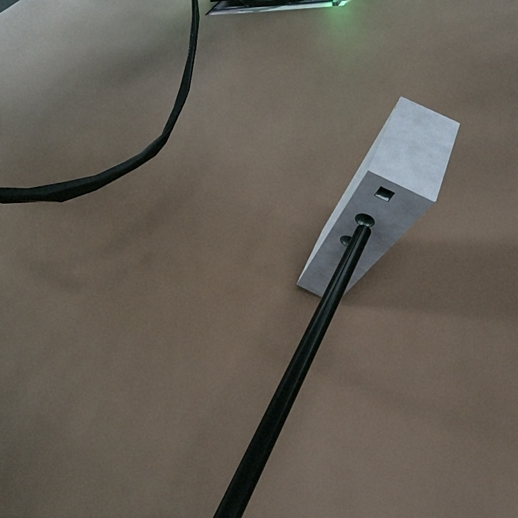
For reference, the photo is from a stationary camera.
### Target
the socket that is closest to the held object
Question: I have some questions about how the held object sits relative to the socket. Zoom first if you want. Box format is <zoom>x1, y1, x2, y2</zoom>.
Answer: <zoom>290, 200, 410, 320</zoom>
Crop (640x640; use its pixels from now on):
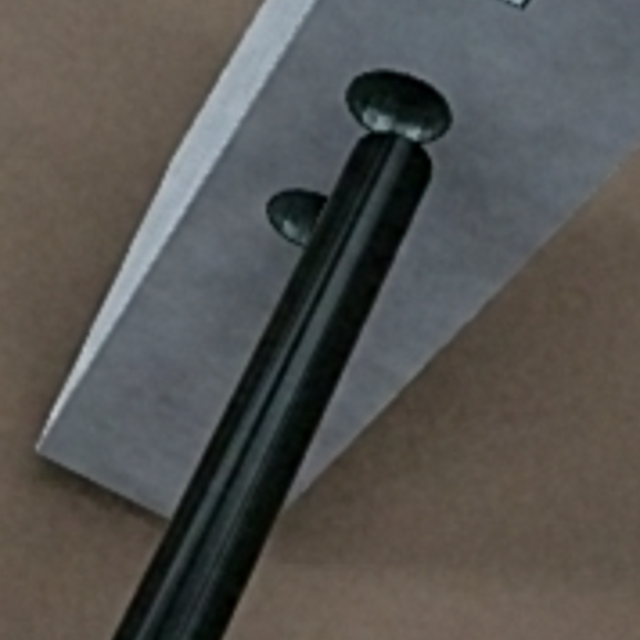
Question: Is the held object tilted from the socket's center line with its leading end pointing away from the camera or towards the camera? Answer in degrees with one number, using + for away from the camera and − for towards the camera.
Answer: 8
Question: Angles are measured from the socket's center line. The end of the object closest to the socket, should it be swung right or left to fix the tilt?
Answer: It should be swung left.
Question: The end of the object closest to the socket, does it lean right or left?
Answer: It leans right.
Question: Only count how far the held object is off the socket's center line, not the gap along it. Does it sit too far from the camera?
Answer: Yes.
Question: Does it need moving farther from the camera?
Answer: No.
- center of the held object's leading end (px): [392, 162]
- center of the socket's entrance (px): [398, 107]
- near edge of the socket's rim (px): [410, 77]
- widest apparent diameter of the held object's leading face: 84 px
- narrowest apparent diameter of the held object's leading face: 59 px
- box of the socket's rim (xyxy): [350, 73, 447, 140]
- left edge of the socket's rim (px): [351, 90]
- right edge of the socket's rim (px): [445, 125]
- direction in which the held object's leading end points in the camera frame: [0.46, -0.68, 0.57]
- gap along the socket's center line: 2 mm
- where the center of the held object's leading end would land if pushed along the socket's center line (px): [401, 141]
